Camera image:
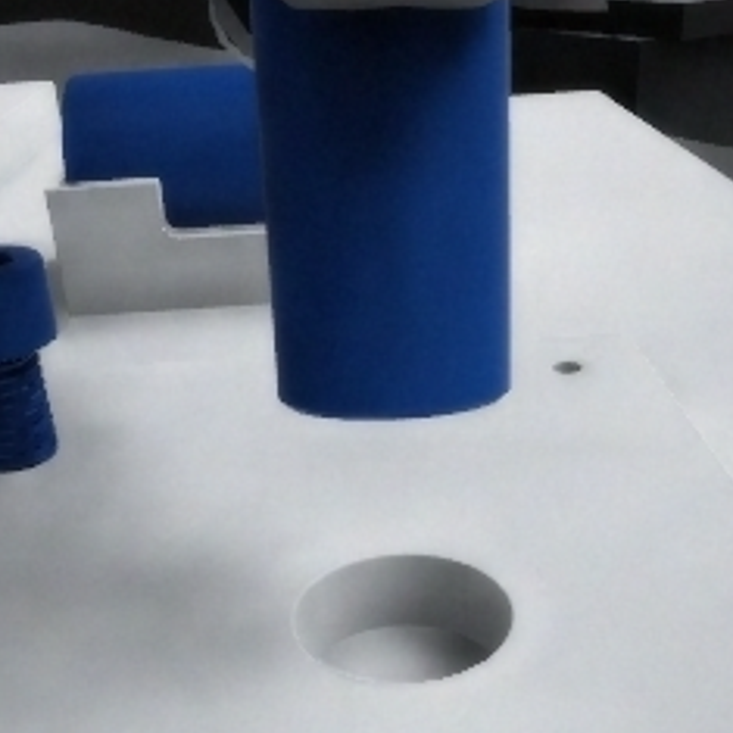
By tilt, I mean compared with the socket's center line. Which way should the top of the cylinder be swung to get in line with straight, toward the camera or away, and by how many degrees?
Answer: Toward the camera, 13°
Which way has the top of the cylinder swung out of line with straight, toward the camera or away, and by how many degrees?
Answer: Away from the camera, 13°
